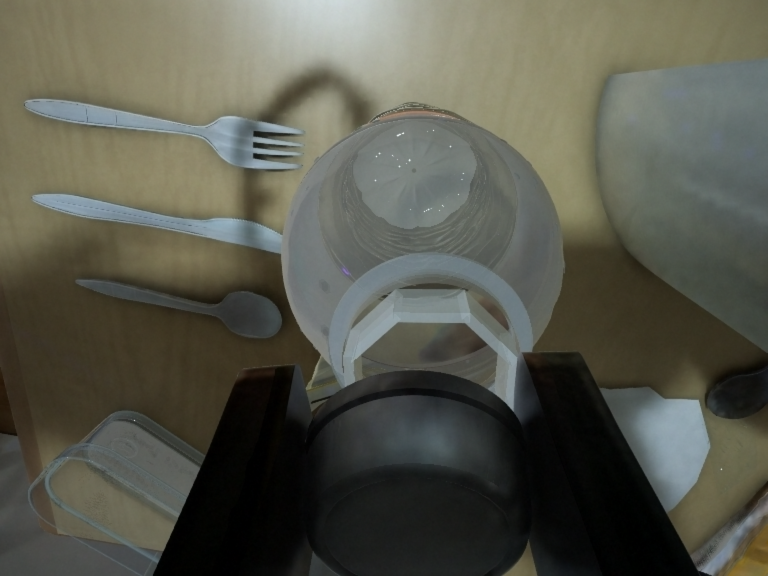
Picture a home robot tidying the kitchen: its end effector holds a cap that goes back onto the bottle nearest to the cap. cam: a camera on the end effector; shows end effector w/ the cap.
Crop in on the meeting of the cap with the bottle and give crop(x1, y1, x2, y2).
crop(210, 176, 610, 576)
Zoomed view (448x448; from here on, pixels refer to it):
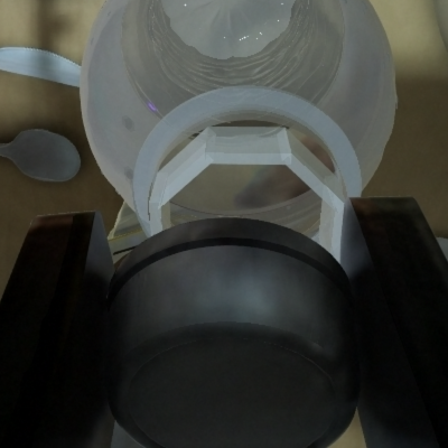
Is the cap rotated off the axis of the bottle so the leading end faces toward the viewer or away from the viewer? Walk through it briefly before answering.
If it were straight, the cap would be seen about 45° from end-on
It's seen about 51° from end-on
Its back end leans 51 - 45 = 6° away from the viewer, so its leading end points toward the viewer
=> toward
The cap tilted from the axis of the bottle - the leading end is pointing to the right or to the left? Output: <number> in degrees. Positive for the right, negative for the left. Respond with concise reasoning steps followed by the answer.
Leading end at (228, 313)
10 mm back along its center line: (229, 394)
If it were straight, that would be at (229, 389)
The difference has a component of 0.5 px to the right
At about 9.83 px/mm, that's 0.5 / 9.83 = 0.1 mm
Its back end leans asin(0.1 / 10) = 1° that way, so its leading end points to the left
=> -1
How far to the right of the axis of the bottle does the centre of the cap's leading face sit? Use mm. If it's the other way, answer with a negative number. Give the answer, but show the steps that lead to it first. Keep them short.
Leading end at (228, 313), bottle at (246, 239)
Gap along the axis ≈ 3.4 mm
Pushed straight on, it lands at (228, 293)
Its miss has a component of 19.6 px to the left
Scale that way ≈ 8.13 px/mm
Offset = 19.6 / 8.13 = 2.4 mm
=> -2.4
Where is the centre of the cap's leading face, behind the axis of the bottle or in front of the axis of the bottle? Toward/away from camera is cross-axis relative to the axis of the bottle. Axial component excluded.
behind
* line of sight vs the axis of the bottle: 37°
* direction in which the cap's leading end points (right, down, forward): [0.05, -0.48, 0.87]
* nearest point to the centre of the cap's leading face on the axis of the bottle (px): (247, 257)
